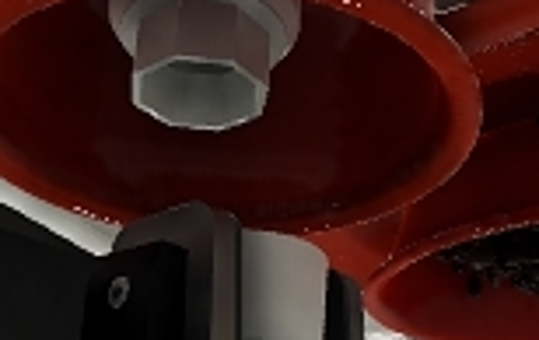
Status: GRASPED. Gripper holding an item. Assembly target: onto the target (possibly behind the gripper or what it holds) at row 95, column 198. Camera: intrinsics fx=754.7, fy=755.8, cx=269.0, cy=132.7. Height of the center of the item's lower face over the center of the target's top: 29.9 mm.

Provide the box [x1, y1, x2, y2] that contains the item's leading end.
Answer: [141, 229, 327, 291]
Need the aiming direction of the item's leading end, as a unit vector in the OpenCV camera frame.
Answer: [0.00, -0.87, 0.49]
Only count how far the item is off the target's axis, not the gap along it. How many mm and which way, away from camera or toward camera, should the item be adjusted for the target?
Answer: 6 mm toward the camera.
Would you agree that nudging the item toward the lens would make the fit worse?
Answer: No
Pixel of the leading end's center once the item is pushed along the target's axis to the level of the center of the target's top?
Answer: [242, 115]
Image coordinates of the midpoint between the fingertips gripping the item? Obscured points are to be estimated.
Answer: [249, 251]
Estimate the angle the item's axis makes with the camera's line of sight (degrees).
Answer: 70.7
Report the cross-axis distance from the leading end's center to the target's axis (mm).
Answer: 11
